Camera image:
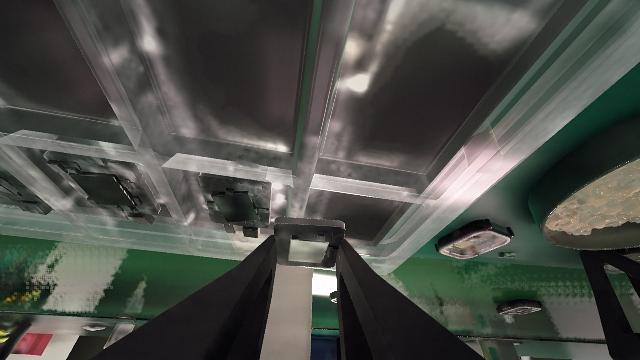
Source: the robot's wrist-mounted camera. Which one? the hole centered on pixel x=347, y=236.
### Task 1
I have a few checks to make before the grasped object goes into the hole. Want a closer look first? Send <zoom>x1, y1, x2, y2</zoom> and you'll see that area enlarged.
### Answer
<zoom>80, 30, 410, 360</zoom>
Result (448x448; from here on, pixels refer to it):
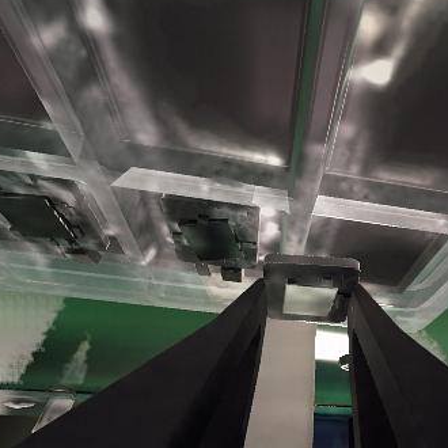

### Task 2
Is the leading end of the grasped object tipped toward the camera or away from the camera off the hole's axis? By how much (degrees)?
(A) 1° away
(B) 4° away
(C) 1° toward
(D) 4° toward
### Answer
B

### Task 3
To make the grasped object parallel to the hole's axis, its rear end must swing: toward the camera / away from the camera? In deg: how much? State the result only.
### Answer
Away, 4°

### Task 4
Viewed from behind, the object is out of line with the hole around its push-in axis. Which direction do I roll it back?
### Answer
Clockwise

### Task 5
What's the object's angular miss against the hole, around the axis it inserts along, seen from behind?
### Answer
6 degrees counterclockwise

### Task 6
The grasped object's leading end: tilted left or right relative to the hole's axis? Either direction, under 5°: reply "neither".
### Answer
neither
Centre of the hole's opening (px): (362, 280)
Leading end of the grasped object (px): (309, 287)
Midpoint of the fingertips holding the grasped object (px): (308, 295)
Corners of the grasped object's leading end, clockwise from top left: (263, 252), (361, 258), (344, 315), (268, 311)
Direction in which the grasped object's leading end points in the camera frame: [0.02, -0.72, 0.69]
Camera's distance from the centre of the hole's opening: 11.9 cm
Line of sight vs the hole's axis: 63°
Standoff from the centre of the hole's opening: 4.0 mm
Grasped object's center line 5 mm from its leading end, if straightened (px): (308, 302)
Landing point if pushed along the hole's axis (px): (310, 277)
